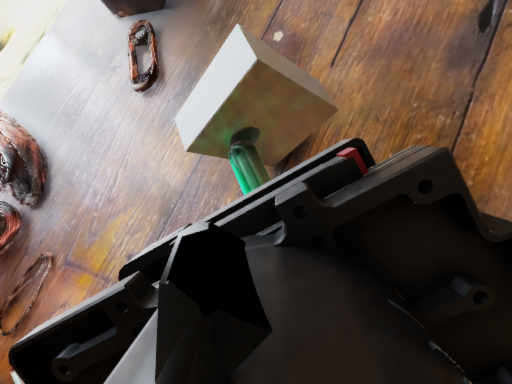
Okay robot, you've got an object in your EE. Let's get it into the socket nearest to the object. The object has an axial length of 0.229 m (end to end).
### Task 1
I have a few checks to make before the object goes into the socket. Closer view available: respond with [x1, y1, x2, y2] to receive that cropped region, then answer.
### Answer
[190, 110, 290, 210]
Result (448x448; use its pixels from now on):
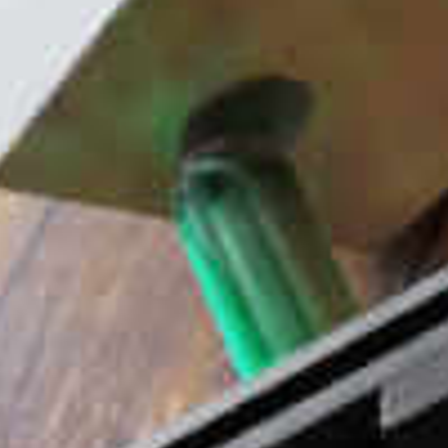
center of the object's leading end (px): [216, 156]
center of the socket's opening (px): [246, 126]
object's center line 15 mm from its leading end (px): [254, 240]
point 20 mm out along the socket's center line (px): [296, 235]
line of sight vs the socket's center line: 55°
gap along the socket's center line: 3.9 mm
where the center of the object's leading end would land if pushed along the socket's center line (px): [207, 135]
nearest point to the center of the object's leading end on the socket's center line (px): [256, 146]
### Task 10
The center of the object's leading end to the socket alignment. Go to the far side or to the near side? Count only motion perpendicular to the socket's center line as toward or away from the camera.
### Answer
far side
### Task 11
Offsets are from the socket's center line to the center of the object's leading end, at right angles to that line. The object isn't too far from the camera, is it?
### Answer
No, it isn't.
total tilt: 2°
